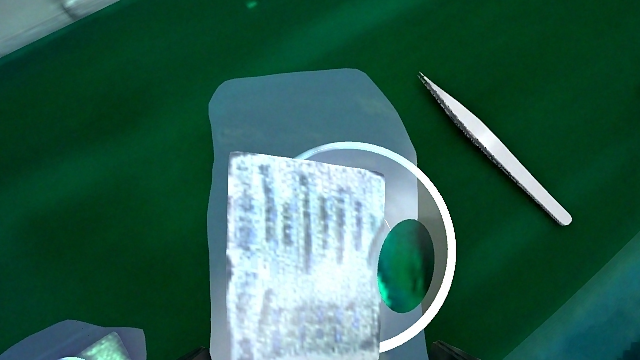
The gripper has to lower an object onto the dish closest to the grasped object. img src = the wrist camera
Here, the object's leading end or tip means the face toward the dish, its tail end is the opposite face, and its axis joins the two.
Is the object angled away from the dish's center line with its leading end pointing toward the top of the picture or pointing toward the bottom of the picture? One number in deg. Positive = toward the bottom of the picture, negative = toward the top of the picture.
-1
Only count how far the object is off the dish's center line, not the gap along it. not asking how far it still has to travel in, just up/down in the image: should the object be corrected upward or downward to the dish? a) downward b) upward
a
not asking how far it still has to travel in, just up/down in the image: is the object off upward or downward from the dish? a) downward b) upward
b
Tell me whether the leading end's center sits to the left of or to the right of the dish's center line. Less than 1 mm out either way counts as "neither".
left
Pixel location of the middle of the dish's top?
[351, 239]
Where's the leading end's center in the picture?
[318, 225]
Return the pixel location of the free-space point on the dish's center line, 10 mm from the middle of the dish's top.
[354, 237]
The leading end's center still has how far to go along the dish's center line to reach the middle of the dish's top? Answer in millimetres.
Unclear when looking along the axis: roughly 0 to 10 mm. A side view would help.
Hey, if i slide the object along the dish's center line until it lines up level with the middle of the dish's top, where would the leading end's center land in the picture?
[318, 225]
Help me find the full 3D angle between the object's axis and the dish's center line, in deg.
1 deg
